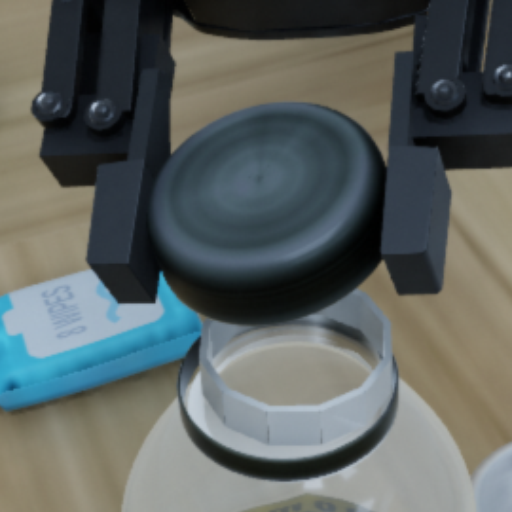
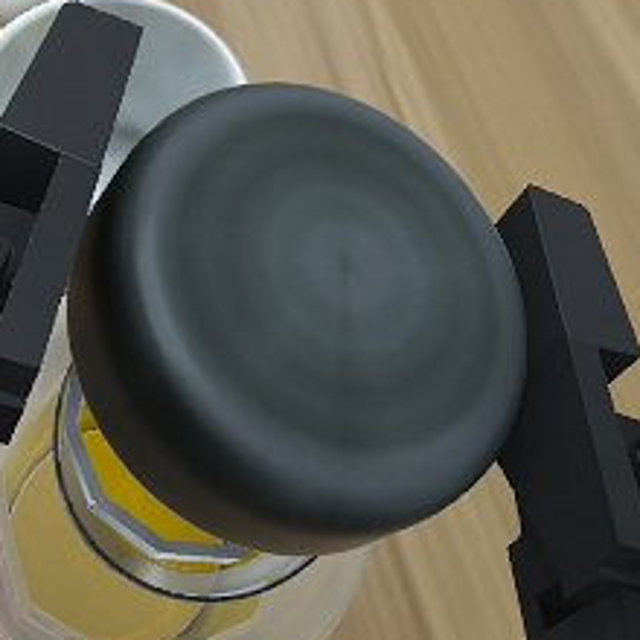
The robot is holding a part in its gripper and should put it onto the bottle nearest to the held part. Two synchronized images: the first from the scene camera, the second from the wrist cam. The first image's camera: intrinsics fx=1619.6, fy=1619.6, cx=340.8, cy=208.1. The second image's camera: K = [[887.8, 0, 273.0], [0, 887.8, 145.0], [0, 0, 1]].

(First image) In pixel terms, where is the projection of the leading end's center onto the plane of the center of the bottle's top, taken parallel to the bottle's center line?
[284, 347]

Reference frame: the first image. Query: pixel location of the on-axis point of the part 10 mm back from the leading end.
[263, 191]

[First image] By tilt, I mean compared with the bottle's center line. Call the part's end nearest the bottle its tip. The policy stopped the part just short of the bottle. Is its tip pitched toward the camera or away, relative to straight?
Its tip is pitched away from the camera.

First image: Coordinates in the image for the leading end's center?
[278, 231]

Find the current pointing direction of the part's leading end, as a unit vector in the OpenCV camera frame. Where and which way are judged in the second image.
[-0.42, 0.51, 0.75]

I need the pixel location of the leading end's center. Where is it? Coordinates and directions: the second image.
[281, 320]

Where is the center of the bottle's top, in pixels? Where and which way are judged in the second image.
[215, 399]

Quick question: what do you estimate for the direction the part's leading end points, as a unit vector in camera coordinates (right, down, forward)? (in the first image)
[0.23, 0.67, 0.71]

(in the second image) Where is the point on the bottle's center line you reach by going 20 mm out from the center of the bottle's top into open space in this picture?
[245, 356]

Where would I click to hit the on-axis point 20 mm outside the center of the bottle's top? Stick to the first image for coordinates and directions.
[291, 258]

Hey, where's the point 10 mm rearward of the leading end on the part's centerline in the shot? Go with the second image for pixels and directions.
[330, 279]

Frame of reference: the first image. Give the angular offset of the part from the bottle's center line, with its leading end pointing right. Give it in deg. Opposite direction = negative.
13

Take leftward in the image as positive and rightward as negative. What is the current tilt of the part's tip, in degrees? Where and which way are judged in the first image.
-13°

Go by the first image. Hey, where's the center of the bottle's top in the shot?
[295, 340]

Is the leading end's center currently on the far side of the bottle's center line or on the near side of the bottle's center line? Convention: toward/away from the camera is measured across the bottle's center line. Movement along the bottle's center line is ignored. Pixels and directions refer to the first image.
Near side

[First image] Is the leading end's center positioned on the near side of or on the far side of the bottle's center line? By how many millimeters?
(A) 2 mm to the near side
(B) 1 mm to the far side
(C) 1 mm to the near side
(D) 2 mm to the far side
A

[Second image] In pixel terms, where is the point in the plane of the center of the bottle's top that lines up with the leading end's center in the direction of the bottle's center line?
[232, 386]

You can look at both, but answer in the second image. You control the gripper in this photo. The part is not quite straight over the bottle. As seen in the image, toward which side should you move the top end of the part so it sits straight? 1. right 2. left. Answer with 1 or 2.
2

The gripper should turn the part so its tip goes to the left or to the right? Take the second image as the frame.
So the tip goes to the right.

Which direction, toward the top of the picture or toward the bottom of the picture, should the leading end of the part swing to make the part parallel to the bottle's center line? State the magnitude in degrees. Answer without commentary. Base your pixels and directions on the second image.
Up, 5°
